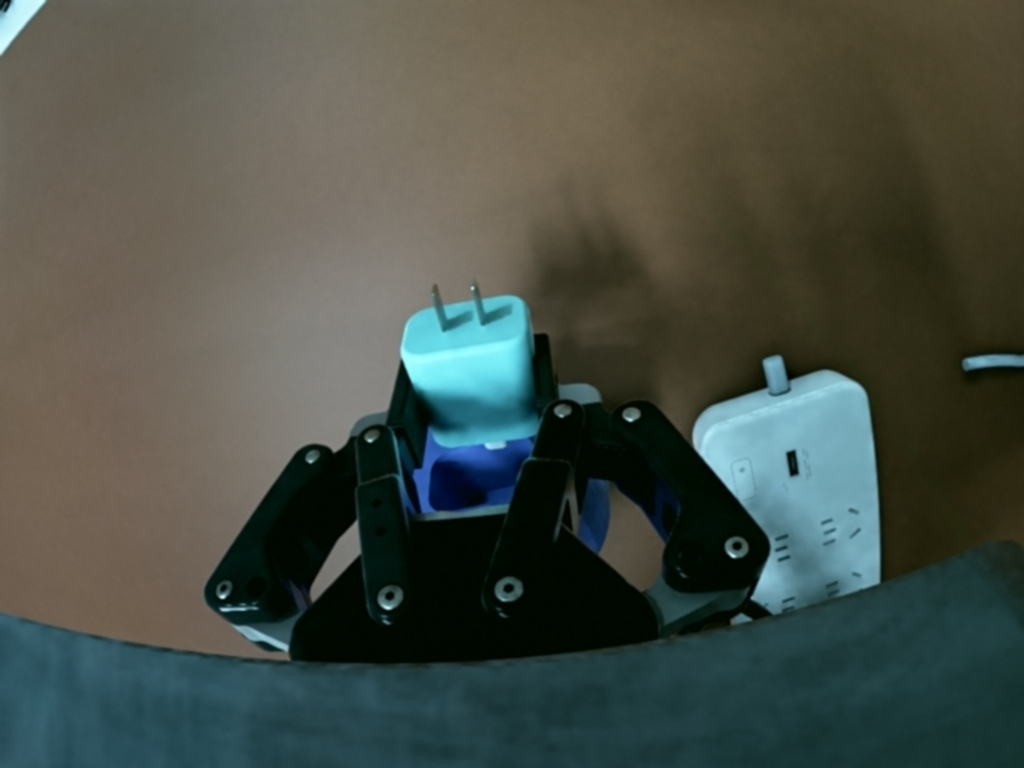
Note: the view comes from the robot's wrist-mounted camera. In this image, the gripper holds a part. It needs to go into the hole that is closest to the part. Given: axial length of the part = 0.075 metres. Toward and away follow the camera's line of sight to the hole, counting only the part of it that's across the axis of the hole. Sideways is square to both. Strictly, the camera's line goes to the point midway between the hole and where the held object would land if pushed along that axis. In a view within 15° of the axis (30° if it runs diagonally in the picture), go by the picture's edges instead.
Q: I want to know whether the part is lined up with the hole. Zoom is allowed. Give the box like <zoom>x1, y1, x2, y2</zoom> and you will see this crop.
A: <zoom>240, 190, 640, 590</zoom>
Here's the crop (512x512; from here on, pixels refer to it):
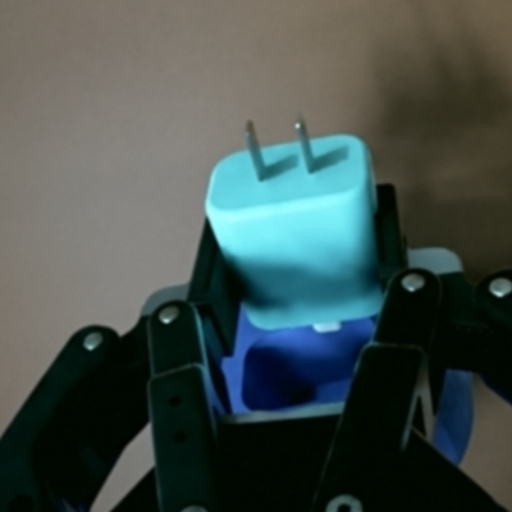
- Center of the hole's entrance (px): (306, 361)
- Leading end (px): (329, 326)
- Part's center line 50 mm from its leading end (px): (294, 200)
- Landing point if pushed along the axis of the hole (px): (331, 329)
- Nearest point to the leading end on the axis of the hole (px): (305, 358)
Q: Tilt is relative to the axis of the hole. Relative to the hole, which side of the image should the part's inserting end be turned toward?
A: Right
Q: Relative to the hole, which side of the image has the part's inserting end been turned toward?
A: Left
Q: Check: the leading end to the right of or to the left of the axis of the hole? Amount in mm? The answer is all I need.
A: Right, 11.8 mm
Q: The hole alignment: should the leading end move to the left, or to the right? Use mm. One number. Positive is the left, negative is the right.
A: 11.8
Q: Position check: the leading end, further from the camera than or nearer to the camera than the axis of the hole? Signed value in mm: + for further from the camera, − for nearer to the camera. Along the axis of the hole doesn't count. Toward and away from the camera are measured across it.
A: 5.9
